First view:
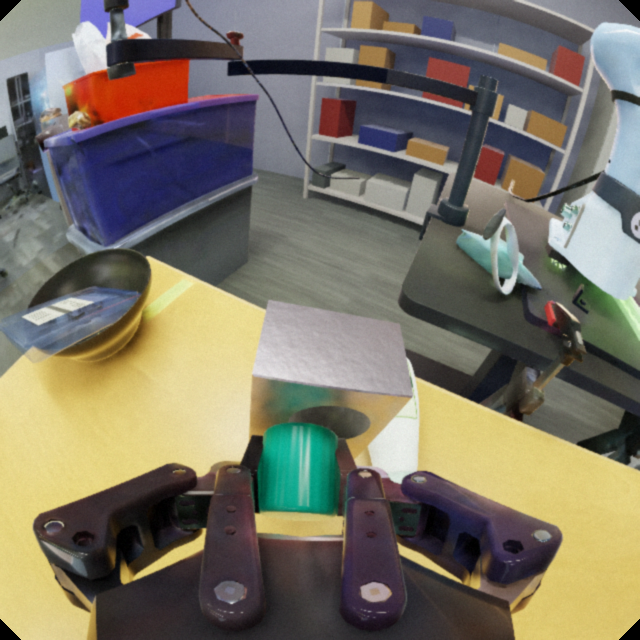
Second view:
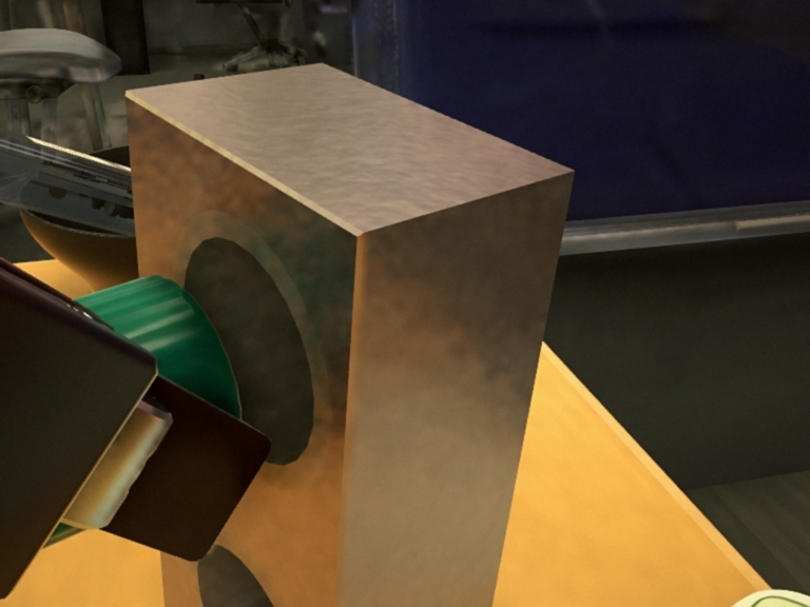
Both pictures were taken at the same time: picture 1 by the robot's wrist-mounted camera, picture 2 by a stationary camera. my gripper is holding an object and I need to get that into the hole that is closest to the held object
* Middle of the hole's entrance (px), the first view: (329, 425)
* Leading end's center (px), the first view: (300, 436)
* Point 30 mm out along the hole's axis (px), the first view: (328, 489)
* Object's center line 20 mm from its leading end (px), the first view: (298, 477)
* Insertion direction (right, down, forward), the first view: [0.03, -0.70, 0.71]
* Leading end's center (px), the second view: (189, 371)
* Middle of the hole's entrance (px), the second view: (243, 353)
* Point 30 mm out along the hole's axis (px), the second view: (53, 421)
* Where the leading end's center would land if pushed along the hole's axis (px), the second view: (207, 365)
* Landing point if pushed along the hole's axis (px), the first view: (301, 430)

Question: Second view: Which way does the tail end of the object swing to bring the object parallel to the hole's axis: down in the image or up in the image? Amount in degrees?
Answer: 1° up

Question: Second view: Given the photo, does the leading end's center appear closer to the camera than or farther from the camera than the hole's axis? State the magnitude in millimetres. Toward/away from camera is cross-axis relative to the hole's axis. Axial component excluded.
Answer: 14.5 mm farther
